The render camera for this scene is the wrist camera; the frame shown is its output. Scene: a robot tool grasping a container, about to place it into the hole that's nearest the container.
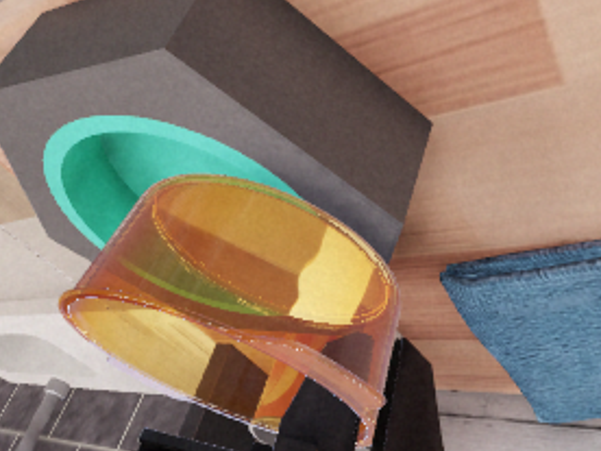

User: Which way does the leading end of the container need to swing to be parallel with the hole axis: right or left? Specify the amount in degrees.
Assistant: left, 1°
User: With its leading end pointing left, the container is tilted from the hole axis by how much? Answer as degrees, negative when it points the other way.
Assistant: -1
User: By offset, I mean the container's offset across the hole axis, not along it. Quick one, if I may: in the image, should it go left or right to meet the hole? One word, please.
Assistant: left
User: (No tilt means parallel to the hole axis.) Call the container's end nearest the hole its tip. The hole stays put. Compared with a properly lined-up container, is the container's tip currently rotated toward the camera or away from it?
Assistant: The tip is rotated 5° toward the camera.
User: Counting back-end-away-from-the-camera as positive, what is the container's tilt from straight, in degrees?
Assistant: 5 degrees
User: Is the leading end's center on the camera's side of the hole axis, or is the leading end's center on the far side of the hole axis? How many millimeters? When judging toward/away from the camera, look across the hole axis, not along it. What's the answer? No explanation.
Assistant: camera's side, 14.2 mm
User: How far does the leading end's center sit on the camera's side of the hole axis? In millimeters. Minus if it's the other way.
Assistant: 14.2
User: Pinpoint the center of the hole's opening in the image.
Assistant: [191, 233]
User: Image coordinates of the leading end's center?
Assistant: [271, 256]
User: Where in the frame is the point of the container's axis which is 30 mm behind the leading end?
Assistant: [229, 349]
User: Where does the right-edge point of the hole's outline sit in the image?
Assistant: [314, 289]
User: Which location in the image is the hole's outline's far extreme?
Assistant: [174, 287]
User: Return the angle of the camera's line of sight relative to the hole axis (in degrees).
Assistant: 61°
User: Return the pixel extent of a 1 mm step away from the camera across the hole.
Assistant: 1.6
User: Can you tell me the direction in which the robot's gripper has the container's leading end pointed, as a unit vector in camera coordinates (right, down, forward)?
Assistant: [0.36, -0.84, 0.40]
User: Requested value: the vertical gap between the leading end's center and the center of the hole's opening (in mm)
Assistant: 3.9 mm
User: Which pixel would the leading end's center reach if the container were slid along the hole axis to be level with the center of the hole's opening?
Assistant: [276, 246]
